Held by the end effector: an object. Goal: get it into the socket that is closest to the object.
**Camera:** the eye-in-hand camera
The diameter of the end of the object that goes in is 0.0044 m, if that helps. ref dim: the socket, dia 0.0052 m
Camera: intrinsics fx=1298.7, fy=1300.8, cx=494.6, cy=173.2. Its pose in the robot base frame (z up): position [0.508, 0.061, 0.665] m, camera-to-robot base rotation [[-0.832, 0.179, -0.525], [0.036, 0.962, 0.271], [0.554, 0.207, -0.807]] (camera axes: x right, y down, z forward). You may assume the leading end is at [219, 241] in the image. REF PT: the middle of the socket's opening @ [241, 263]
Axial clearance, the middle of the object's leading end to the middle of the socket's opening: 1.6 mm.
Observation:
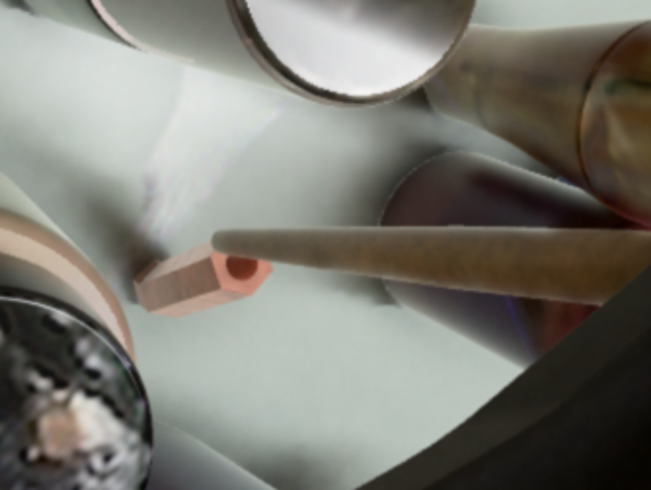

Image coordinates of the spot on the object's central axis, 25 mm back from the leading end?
[275, 245]
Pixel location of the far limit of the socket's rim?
[256, 257]
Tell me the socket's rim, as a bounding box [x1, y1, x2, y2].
[225, 247, 257, 280]
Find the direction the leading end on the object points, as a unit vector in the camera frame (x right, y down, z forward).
[-0.49, 0.02, 0.87]
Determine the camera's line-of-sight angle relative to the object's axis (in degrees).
17.4
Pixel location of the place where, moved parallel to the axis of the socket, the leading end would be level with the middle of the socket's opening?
[216, 242]
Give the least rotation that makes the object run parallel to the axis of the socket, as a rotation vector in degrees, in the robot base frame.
[8, -3, -1]
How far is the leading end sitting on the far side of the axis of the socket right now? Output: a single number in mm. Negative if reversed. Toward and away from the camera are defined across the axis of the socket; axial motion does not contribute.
-3
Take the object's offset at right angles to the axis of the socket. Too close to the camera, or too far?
Too close.
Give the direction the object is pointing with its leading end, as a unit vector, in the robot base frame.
[-0.05, 0.24, -0.97]
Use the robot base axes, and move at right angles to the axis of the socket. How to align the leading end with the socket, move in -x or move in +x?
-x
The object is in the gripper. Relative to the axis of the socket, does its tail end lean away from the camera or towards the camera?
Towards
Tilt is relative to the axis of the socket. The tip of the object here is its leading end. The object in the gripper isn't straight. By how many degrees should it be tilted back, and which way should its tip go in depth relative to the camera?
3.9°, tip toward the camera
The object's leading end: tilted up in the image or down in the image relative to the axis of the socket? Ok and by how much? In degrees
8.0° up
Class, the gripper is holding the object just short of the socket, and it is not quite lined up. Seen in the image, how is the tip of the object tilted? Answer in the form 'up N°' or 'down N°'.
up 8.0°
